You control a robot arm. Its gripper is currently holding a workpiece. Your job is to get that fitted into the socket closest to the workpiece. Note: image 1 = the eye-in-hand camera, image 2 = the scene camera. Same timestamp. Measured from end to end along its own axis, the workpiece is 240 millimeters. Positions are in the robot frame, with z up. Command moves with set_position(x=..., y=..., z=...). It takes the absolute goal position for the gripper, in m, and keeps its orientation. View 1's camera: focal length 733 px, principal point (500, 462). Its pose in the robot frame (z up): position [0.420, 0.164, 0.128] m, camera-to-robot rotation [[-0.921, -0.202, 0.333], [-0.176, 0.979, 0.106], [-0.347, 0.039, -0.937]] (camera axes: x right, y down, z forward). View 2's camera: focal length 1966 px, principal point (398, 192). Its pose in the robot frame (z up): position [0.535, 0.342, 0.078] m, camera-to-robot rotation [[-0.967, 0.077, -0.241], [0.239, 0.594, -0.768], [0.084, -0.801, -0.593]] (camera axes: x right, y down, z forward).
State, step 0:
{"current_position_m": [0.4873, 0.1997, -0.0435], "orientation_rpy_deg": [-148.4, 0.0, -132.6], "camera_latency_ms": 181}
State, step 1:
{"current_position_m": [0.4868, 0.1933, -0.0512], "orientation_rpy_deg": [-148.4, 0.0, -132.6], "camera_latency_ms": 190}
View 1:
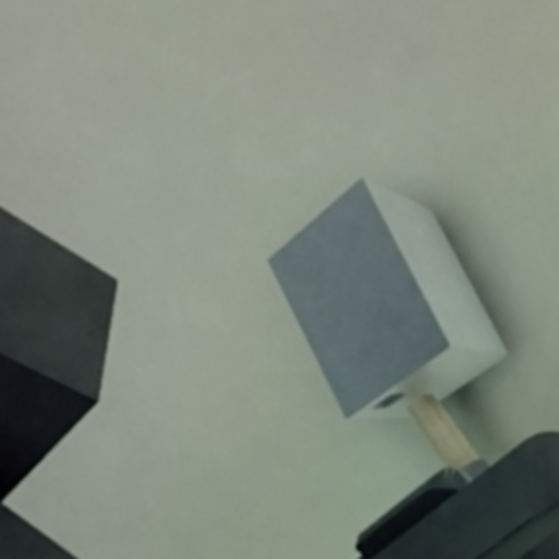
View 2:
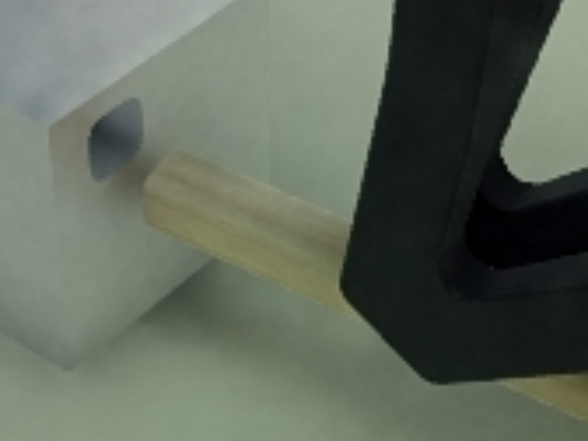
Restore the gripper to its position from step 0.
set_position(x=0.4873, y=0.1997, z=-0.0435)

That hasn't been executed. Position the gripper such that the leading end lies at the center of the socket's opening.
set_position(x=0.4917, y=0.1943, z=-0.0439)
